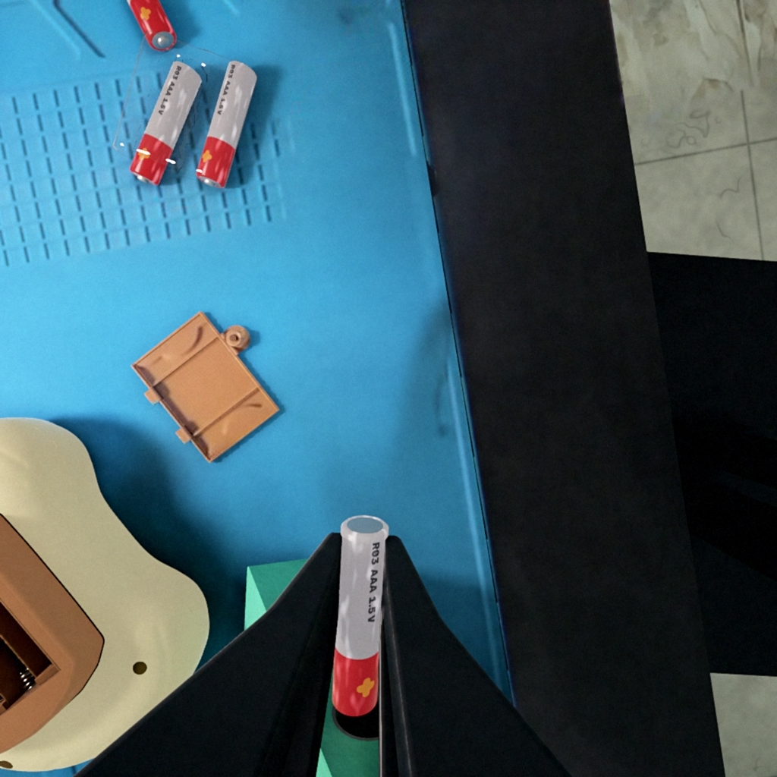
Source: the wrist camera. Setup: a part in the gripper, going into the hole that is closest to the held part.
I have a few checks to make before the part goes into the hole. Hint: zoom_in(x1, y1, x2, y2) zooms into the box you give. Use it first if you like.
zoom_in(260, 547, 490, 777)
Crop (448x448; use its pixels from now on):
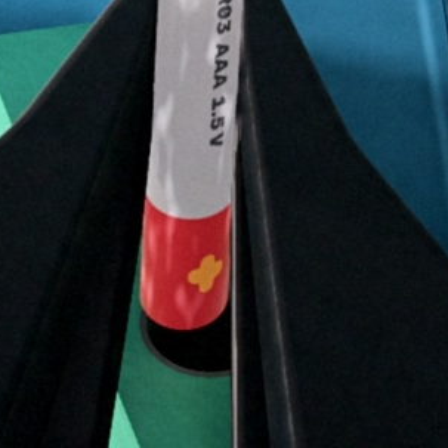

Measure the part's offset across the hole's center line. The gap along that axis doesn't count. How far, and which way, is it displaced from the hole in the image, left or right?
3 mm left

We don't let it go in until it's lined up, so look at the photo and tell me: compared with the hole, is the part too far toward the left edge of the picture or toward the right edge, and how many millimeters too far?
Toward the left edge, 3 mm

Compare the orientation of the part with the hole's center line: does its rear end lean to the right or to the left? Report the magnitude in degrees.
0 degrees

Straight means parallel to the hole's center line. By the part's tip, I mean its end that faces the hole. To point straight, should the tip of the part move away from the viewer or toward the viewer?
toward

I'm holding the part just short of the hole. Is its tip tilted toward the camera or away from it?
Away from the camera.

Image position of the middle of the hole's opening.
(208, 321)

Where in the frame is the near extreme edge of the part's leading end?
(180, 341)

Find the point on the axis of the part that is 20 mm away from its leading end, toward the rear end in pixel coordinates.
(192, 151)

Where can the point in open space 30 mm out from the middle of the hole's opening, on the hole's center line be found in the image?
(224, 78)

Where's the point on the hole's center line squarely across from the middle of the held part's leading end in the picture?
(209, 305)

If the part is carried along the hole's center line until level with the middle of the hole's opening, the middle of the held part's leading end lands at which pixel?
(182, 321)
